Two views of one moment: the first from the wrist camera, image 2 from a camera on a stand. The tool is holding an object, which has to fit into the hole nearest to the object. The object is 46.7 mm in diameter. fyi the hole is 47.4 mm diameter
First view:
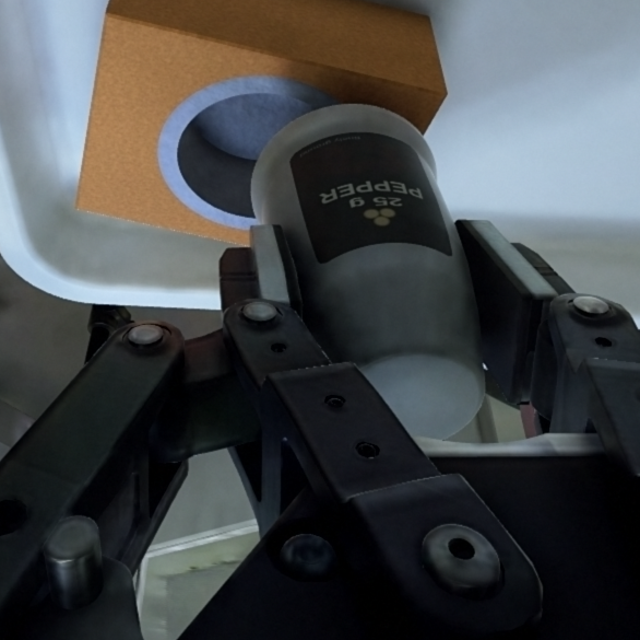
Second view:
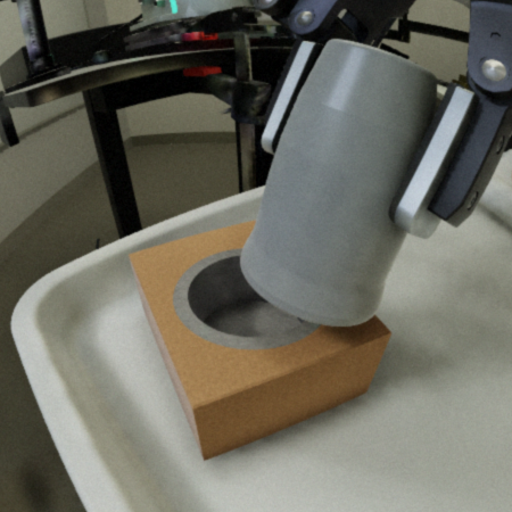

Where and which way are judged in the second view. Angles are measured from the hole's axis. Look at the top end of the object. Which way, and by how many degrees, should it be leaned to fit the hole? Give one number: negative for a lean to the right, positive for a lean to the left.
+11°
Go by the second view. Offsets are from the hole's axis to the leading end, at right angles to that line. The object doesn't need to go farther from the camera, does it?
Yes, it does.
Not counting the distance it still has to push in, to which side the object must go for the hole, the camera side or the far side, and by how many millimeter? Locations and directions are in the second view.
To the far side, 9.2 mm.
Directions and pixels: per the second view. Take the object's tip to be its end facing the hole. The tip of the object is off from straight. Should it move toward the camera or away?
away
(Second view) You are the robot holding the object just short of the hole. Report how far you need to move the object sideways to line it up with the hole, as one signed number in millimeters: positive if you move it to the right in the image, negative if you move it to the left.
-20.0 mm
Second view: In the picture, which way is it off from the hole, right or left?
right
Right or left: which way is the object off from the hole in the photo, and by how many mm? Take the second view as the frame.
Right, 20.0 mm
